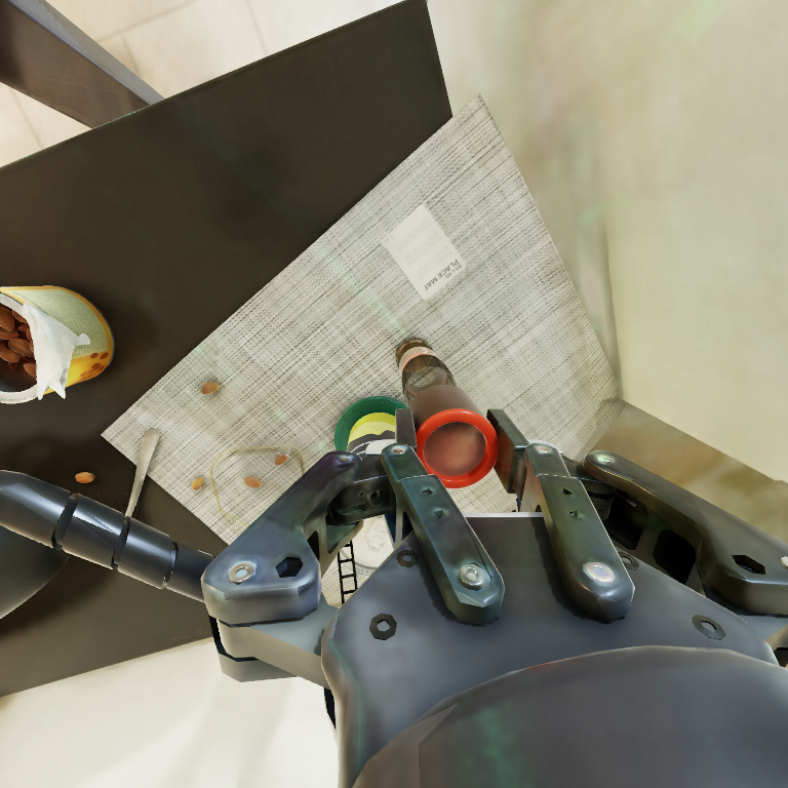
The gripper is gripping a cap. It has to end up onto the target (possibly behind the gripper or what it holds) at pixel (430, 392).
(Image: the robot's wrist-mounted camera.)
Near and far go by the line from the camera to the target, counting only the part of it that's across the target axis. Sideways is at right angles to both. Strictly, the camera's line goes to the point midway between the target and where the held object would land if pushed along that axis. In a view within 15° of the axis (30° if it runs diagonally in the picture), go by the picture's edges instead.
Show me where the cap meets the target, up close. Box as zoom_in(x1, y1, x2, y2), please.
zoom_in(370, 340, 520, 490)
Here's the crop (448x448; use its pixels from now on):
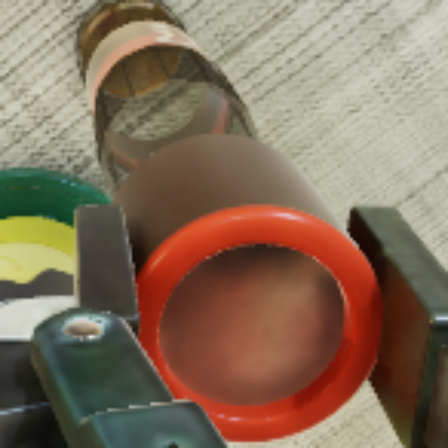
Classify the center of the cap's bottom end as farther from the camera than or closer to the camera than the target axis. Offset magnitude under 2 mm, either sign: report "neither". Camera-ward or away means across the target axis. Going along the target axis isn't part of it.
Farther
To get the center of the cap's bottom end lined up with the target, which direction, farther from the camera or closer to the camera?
Closer
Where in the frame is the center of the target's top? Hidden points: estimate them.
[180, 157]
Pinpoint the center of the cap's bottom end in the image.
[213, 238]
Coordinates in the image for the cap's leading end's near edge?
[174, 140]
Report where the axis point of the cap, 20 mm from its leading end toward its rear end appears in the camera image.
[230, 286]
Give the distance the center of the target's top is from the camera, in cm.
21.8 cm
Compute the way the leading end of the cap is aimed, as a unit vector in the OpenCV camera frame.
[-0.01, -0.32, 0.95]
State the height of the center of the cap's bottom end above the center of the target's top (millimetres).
33.0
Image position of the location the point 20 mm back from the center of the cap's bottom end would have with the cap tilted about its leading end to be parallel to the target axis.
[232, 286]
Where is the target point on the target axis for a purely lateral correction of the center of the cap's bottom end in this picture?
[204, 217]
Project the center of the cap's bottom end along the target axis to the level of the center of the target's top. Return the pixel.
[188, 176]
